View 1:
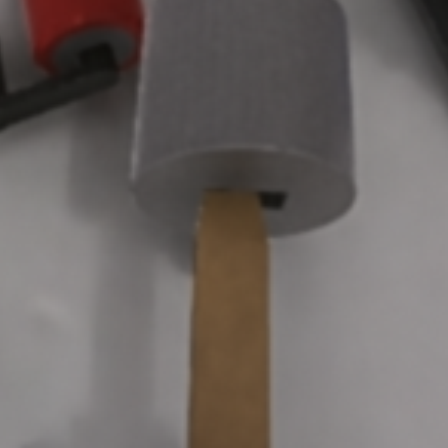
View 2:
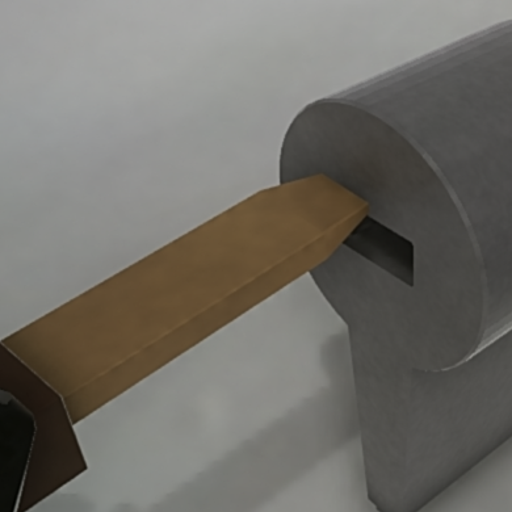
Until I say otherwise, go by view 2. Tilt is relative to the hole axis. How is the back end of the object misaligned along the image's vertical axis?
Tilted down
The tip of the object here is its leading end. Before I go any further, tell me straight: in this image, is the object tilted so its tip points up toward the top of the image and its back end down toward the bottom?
Yes
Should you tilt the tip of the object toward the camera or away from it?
away
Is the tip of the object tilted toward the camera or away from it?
toward
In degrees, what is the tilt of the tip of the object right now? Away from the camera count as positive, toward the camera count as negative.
-3°
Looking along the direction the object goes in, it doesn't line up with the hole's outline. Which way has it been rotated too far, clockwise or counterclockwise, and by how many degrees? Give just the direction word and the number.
clockwise 3
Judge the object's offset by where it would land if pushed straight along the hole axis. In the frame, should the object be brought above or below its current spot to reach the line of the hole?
Below
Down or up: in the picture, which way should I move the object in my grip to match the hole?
down
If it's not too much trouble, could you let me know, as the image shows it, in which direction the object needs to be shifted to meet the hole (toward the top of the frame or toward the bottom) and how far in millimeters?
Toward the bottom of the frame, 7.6 mm
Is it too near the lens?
Yes
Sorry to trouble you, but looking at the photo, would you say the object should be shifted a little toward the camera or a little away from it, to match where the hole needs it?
away
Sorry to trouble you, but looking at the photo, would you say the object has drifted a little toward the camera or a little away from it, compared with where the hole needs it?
toward
